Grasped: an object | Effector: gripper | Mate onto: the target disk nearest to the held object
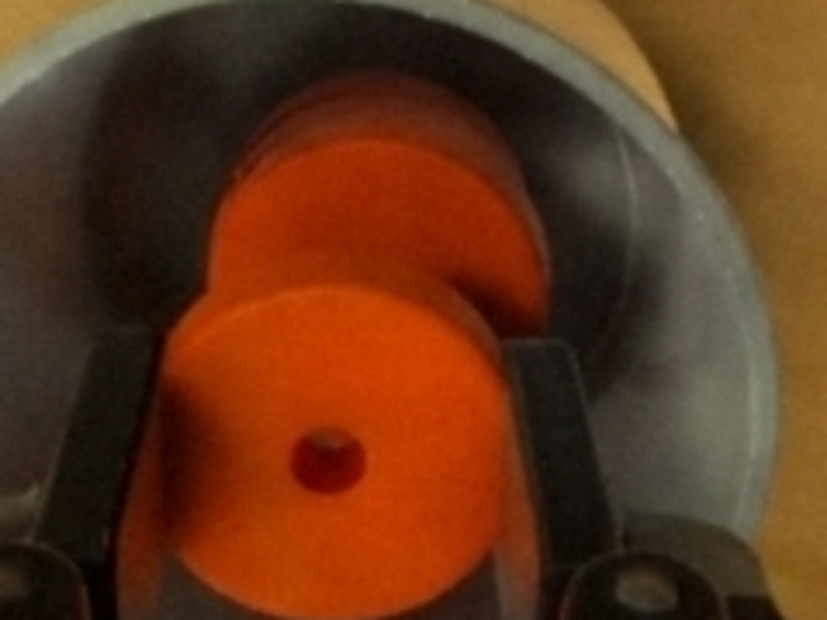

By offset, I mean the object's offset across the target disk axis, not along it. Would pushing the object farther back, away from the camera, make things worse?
Yes
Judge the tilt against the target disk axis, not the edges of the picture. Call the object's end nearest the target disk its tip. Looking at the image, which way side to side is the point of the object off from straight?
Left
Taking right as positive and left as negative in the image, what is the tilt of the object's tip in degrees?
-6°
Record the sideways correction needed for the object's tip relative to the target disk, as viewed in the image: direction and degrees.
Right, 6°
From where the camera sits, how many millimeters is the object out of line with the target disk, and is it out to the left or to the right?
1 mm, to the left
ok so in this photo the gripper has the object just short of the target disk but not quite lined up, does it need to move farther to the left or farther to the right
farther to the right
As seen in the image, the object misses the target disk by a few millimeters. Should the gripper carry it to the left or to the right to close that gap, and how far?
To the right, 1 mm
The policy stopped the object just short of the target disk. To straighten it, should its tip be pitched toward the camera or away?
Its tip should be pitched toward the camera.
